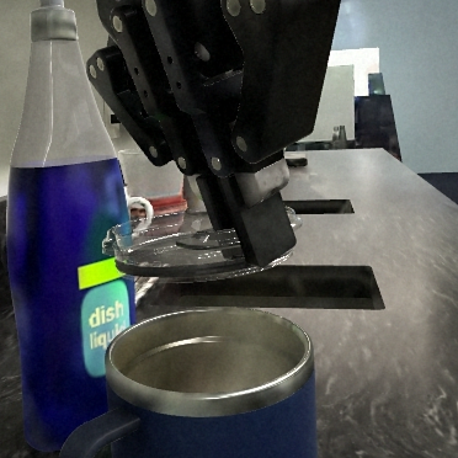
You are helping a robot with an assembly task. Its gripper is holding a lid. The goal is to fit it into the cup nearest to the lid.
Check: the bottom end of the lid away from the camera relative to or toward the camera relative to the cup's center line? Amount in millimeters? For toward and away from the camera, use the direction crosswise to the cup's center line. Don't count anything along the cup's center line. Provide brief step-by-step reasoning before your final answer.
Lower end at (205, 260), cup at (208, 343)
Gap along the axis ≈ 32.1 mm
Pushed straight in, it lands at (209, 327)
Its miss has a component of 15.8 px away from the camera
Scale that way ≈ 0.91 px/mm
Offset = 15.8 / 0.91 = 17.4 mm
Answer: Away, 17.4 mm

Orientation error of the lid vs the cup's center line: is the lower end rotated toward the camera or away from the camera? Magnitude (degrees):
Toward, 4°

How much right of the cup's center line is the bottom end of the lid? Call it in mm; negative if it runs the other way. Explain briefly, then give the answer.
Lower end at (205, 260), cup at (208, 343)
Gap along the axis ≈ 32.1 mm
Pushed straight in, it lands at (209, 327)
Its miss has a component of 1.5 px right
Scale that way ≈ 2.23 px/mm
Offset = 1.5 / 2.23 = 0.7 mm
Answer: 0.7

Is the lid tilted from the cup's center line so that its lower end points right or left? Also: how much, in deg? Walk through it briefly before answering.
Lower end at (205, 260)
10 mm back along its center line: (203, 238)
If it were straight, that would be at (204, 238)
The difference has a component of 1.3 px left
At about 2.19 px/mm, that's 1.3 / 2.19 = 0.6 mm
Its upper end leans asin(0.6 / 10) = 3° that way, so its lower end points right
Answer: Right, 3°
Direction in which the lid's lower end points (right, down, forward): [0.11, 0.99, 0.05]
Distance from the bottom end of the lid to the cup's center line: 17.4 mm
